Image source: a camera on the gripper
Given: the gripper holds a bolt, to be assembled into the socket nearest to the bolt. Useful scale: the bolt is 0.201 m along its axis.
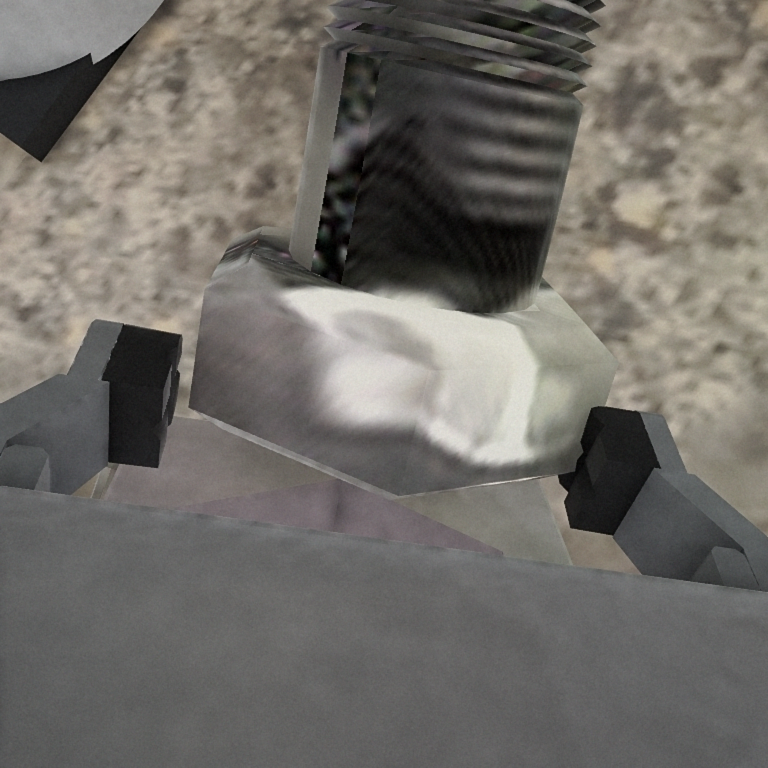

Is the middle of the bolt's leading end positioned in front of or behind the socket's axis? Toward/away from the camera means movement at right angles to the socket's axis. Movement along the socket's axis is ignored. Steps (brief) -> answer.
Leading end at [380, 417], socket at [341, 591]
Gap along the axis ≈ 30.4 mm
Pushed straight in, it lands at [355, 537]
Its miss has a component of 55.0 px away from the viewer
Scale that way ≈ 2.93 px/mm
Offset = 55.0 / 2.93 = 18.8 mm
So: Behind

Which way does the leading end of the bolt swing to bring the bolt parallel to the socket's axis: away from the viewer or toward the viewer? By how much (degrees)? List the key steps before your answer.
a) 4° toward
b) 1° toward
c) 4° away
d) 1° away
Leading end at [380, 417]
50 mm back along its center line: [432, 174]
If it were straight, that would be at [432, 177]
The difference has a component of 3.5 px away from the viewer
At about 1.01 px/mm, that's 3.5 / 1.01 = 3.5 mm
Its tail end leans asin(3.5 / 50) = 4° that way, so its leading end points toward the viewer
So: c

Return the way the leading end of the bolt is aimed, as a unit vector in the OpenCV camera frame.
[-0.19, 0.91, 0.36]

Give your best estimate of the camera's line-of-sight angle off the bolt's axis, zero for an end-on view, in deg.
67

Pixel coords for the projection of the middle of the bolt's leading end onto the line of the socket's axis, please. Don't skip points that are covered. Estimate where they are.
[368, 462]
